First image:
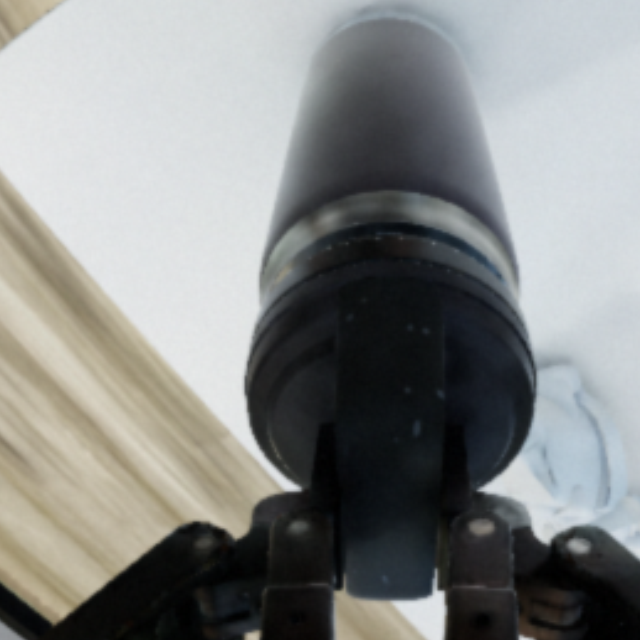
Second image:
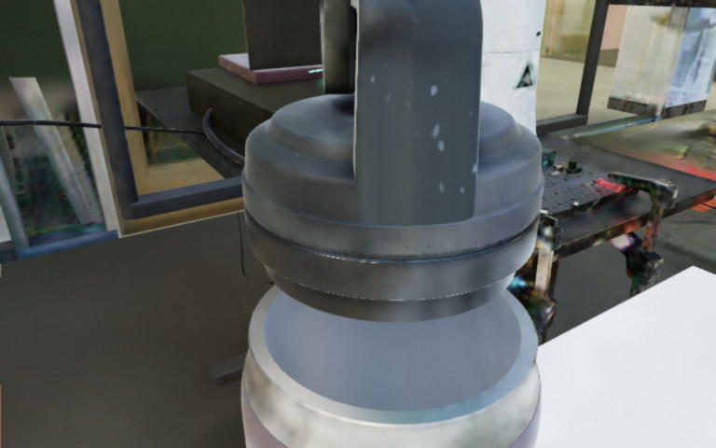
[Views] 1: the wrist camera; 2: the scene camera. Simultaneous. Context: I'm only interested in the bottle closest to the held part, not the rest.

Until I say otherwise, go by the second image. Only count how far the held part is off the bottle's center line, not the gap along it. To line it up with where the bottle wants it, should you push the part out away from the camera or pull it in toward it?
Pull in
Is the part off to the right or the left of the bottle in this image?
The left
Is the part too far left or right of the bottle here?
left
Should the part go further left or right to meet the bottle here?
right
